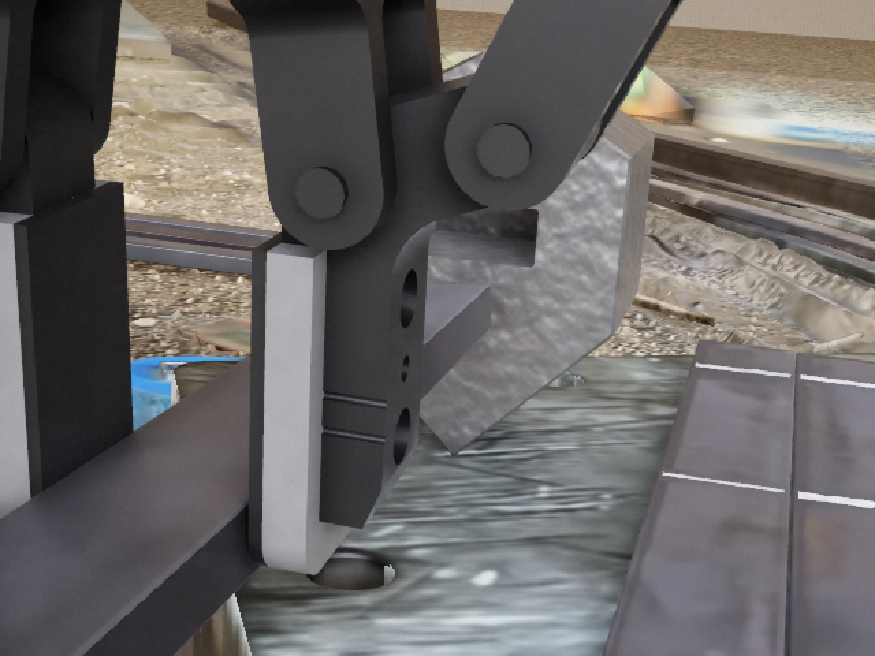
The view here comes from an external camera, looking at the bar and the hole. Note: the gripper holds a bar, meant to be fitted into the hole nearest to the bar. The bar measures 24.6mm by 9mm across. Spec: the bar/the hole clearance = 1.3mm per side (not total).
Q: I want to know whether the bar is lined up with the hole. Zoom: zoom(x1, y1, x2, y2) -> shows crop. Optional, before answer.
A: zoom(320, 120, 600, 400)
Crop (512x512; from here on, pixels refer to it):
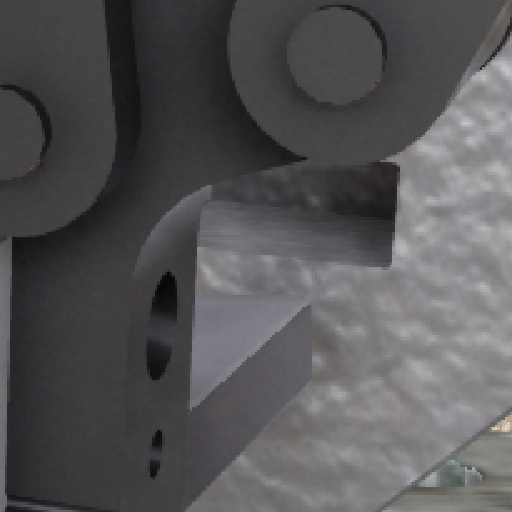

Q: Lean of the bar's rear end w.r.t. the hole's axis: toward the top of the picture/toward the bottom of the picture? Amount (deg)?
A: 0°

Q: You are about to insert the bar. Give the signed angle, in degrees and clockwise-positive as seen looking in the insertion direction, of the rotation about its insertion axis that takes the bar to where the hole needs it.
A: +6°

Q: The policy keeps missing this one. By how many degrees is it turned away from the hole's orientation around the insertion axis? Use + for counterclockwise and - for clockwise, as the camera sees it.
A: 6°

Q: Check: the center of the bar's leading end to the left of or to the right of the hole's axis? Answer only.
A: left

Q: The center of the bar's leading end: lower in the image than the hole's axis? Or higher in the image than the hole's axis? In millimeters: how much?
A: lower, 9.9 mm

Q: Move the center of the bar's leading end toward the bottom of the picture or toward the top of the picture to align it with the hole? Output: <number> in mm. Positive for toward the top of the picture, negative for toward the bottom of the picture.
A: 9.9
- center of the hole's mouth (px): (272, 203)
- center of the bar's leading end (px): (196, 334)
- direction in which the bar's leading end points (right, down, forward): [0.26, -0.23, 0.94]
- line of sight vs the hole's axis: 16°
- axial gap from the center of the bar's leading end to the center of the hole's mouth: 22.7 mm
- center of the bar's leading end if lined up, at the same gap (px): (223, 240)
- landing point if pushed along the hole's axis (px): (247, 291)
